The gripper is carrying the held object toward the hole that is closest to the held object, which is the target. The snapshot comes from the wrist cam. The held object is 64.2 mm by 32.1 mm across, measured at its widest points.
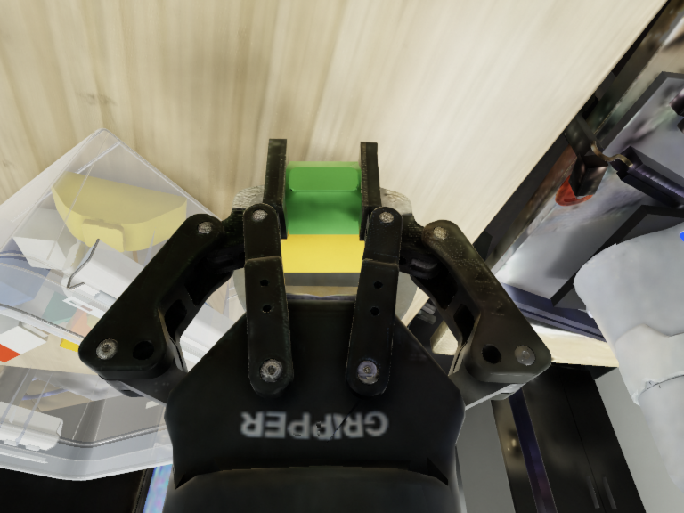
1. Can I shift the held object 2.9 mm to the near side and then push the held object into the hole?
Yes. It's already straight, so go ahead.
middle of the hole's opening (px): (326, 260)
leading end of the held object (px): (326, 245)
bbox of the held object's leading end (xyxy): [267, 220, 383, 272]
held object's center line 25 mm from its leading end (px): (325, 226)
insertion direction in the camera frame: [-0.03, 0.37, 0.93]
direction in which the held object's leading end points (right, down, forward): [-0.02, 0.37, 0.93]
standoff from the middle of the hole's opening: 14.8 mm
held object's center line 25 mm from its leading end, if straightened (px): (325, 226)
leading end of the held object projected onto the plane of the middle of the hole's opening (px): (326, 255)
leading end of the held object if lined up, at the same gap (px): (326, 250)
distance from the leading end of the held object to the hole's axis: 2.9 mm
